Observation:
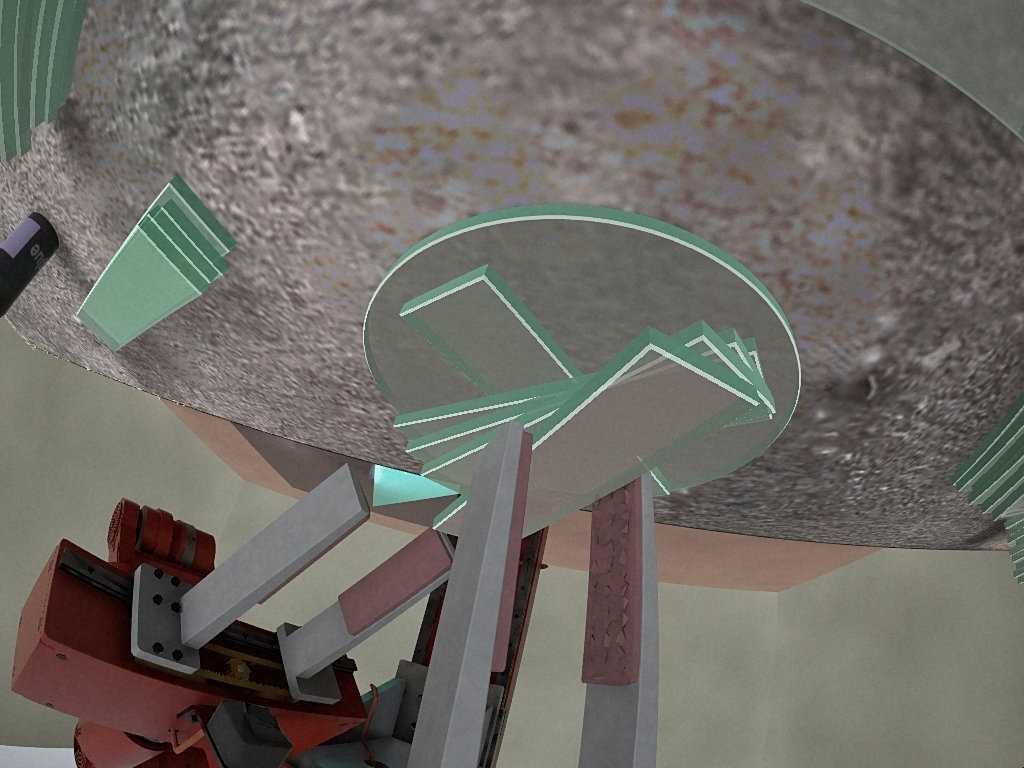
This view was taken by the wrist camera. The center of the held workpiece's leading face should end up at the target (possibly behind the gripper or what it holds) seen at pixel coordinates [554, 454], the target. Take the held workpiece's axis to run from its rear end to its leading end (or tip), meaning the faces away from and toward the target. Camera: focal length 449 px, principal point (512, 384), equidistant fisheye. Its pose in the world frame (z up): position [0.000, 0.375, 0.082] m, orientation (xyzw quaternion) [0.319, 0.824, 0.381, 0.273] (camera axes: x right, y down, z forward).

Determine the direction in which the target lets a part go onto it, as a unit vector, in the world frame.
[0.00, 0.00, -1.00]
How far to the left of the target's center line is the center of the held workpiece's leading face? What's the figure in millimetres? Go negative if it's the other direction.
+0.5
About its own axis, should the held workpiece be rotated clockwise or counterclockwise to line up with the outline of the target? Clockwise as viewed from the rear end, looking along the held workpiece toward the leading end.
clockwise
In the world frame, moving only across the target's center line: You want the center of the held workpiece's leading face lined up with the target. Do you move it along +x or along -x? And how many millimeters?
-x, 0.2 mm
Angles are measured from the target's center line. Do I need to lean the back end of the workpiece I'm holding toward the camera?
No.
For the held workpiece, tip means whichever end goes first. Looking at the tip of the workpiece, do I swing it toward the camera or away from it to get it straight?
Toward
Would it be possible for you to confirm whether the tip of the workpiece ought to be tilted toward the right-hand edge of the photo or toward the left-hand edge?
It ought to be tilted toward the right-hand edge.
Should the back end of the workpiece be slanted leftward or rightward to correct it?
It should be slanted leftward.
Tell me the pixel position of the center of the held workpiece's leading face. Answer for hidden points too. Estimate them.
(548, 476)
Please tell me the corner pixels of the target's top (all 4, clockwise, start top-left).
(419, 475), (703, 335), (775, 408), (484, 505)
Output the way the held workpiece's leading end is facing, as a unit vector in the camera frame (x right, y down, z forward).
[0.13, -0.79, 0.61]
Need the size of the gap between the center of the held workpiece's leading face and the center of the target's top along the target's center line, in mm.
7.3 mm
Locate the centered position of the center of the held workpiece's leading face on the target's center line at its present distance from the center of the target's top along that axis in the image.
(549, 477)
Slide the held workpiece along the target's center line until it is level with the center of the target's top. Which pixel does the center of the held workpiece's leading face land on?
(552, 453)
